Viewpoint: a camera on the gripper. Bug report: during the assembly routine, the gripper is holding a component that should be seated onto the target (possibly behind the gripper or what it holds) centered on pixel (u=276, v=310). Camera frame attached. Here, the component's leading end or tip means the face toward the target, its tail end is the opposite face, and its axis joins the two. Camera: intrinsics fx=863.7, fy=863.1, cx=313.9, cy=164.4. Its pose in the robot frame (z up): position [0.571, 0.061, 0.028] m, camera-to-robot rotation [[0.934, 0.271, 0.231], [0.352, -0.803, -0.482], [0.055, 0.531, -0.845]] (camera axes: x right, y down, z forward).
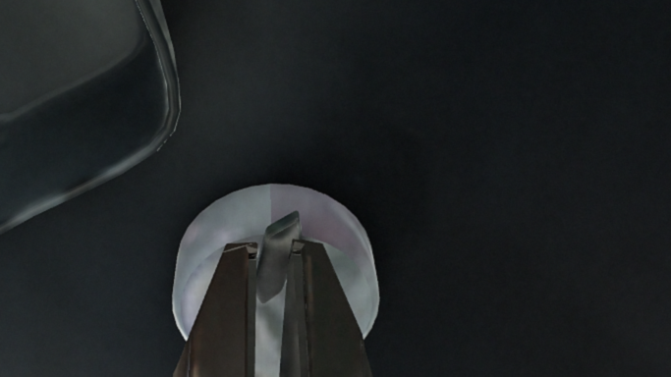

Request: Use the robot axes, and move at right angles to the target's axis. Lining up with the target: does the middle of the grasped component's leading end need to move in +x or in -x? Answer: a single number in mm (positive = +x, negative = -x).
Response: 5.8
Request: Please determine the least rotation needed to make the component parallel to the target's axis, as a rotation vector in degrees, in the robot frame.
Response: [-4, -2, 0]
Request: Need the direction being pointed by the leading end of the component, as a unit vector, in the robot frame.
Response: [-0.03, 0.07, -1.00]
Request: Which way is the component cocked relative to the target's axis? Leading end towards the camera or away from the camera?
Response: towards
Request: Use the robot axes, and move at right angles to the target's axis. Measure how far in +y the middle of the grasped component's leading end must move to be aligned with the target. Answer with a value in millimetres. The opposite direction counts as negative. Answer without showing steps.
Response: -16.1
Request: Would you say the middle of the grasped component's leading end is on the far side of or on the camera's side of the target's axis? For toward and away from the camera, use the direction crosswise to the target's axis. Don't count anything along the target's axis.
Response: camera's side
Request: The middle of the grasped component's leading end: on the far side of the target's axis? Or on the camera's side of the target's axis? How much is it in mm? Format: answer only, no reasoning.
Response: 17.1 mm to the camera's side
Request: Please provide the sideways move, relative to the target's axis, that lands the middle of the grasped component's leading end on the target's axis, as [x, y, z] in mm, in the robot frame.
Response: [5.8, -16.1, 0.0]
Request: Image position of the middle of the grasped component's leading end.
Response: (276, 254)
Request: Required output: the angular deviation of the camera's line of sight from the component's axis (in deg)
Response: 42.1
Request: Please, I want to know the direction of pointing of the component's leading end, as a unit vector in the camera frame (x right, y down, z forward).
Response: [-0.06, -0.59, 0.81]
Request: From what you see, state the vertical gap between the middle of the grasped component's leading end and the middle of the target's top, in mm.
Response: 6.0
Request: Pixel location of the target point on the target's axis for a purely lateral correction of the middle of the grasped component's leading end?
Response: (277, 334)
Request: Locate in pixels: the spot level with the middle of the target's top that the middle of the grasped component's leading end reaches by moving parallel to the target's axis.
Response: (276, 231)
